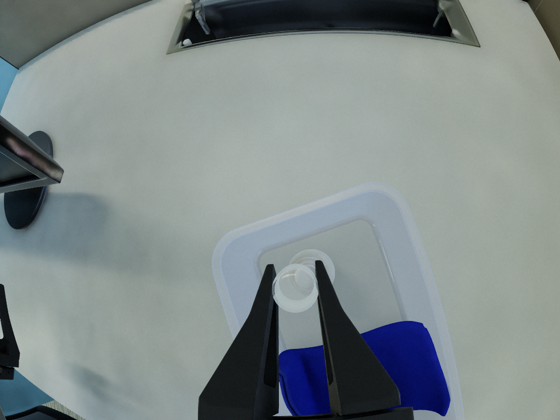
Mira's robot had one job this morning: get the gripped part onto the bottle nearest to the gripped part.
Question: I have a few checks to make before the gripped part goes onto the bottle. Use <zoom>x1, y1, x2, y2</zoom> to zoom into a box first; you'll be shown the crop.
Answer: <zoom>240, 230, 340, 330</zoom>
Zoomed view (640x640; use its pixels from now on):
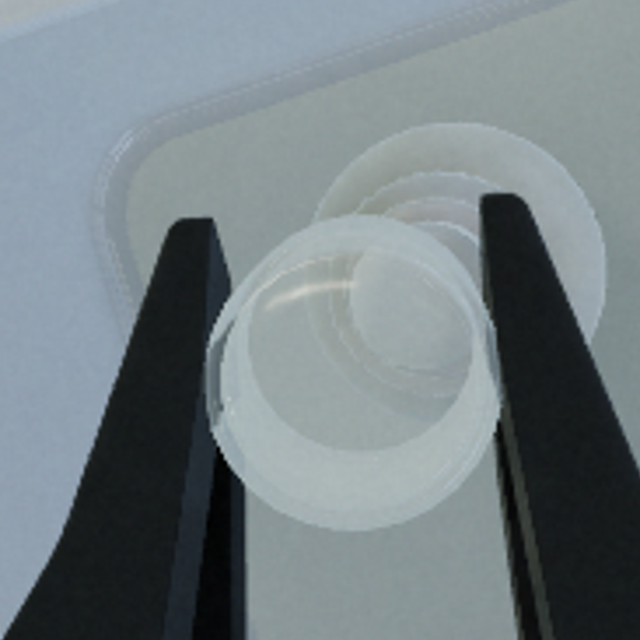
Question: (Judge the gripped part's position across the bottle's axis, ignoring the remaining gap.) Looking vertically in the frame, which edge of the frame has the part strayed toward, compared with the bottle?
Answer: The bottom edge
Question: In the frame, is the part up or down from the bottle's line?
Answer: It's down from the line in the frame.
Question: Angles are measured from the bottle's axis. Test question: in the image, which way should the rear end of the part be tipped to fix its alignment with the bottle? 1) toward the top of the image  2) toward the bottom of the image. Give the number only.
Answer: 1
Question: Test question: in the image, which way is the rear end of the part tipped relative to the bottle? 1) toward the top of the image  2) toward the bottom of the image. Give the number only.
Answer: 2
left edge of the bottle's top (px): [347, 296]
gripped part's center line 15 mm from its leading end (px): [356, 364]
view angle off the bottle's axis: 5°
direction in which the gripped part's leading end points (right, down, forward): [0.08, 0.14, 0.99]
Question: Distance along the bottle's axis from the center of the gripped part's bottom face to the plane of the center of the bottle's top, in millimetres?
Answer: Hard to tell from nearly end-on: roughly 0 to 17 mm. A side view would settle it.
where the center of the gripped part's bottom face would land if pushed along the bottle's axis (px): [376, 330]
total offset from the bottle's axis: 5.3 mm
